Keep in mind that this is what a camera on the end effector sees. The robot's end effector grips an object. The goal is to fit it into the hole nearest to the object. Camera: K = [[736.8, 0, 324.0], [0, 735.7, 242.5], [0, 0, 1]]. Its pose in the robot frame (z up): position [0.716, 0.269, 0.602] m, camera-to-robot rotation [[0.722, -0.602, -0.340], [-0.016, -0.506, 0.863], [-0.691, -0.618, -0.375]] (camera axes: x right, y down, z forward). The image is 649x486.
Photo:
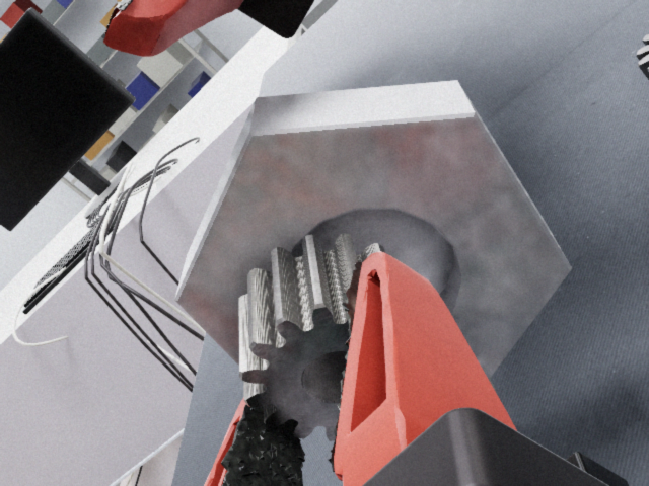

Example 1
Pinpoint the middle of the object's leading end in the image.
x=325, y=302
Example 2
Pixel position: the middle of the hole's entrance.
x=372, y=285
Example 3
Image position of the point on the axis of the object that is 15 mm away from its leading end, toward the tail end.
x=332, y=344
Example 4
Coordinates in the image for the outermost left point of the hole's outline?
x=282, y=292
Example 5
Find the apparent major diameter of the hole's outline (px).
179
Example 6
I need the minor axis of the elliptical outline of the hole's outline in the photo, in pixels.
148
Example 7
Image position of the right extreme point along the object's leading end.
x=410, y=291
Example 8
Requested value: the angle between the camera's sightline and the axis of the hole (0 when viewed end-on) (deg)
34
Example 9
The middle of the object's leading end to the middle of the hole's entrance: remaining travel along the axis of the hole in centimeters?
0.4 cm
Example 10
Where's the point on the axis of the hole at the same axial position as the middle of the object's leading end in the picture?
x=373, y=295
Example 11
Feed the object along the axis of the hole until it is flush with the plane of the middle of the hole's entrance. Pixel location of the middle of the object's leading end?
x=325, y=293
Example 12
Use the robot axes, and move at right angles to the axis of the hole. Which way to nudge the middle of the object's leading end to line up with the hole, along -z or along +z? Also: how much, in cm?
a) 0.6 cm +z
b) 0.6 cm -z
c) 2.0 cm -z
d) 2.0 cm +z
b
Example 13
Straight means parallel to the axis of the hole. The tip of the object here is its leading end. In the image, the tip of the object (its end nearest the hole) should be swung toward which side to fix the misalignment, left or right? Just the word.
right
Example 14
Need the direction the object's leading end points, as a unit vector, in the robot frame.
[0.00, 0.99, 0.12]
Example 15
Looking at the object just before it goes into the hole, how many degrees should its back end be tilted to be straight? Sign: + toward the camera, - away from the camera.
+5°
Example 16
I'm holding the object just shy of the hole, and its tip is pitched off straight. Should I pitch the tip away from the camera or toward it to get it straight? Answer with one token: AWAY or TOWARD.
AWAY
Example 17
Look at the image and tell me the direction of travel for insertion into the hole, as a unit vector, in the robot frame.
[0.00, 1.00, 0.00]
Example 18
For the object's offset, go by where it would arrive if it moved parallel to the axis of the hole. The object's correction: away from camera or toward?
Toward the camera.
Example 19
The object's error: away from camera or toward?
Away from the camera.
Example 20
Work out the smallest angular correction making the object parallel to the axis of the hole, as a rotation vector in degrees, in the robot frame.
[-7, 0, 0]
